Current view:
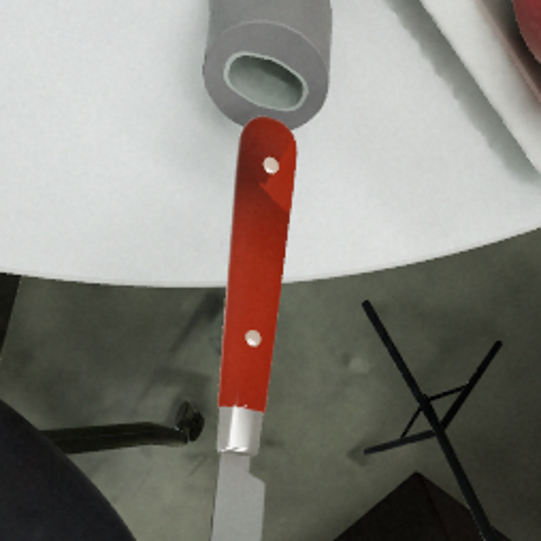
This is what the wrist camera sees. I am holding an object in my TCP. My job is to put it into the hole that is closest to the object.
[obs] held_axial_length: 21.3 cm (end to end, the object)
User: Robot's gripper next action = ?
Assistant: Swing the object's tail end 14 degrees closer to the camera, pivoting on its leading end. Shift the object 2.4 mm left. Then slide it straight in.
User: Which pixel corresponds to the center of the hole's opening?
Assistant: (266, 83)
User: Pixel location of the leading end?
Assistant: (270, 120)
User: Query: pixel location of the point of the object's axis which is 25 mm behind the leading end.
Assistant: (262, 202)
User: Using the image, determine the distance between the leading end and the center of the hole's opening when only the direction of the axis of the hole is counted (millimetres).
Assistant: 14.1
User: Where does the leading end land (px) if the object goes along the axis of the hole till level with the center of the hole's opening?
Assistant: (274, 83)
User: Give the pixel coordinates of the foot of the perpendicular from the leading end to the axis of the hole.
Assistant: (262, 120)
